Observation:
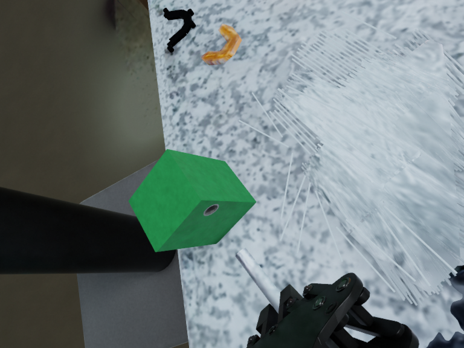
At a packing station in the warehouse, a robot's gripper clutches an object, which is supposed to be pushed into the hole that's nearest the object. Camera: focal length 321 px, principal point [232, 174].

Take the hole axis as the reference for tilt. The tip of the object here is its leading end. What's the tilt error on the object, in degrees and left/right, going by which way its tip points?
3° left

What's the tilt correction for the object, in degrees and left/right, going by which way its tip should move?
3° right

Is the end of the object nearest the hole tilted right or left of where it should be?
left

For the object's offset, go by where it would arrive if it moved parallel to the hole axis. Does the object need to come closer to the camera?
Yes.
